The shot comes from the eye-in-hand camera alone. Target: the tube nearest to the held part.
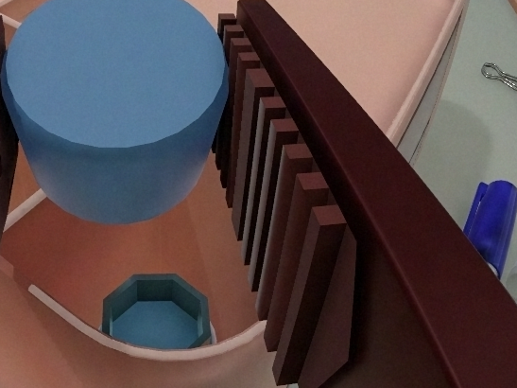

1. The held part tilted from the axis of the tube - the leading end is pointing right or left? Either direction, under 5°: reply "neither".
neither

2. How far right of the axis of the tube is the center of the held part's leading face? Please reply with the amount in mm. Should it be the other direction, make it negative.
-6

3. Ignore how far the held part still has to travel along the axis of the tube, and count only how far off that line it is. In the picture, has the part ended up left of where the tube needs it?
Yes

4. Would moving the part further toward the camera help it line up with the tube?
Yes

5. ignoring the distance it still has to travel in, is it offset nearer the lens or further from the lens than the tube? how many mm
further from the lens, 9 mm

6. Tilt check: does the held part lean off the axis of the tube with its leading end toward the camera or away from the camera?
away

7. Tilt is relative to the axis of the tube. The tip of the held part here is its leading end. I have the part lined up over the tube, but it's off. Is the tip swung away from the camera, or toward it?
Away from the camera.

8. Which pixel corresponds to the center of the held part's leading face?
(117, 150)

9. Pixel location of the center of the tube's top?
(156, 317)

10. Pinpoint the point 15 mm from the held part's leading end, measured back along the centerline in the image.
(115, 86)

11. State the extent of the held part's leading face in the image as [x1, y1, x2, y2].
[32, 83, 203, 228]

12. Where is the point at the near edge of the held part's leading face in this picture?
(116, 229)

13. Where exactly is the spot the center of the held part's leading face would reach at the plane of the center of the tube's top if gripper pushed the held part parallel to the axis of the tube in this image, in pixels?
(124, 277)
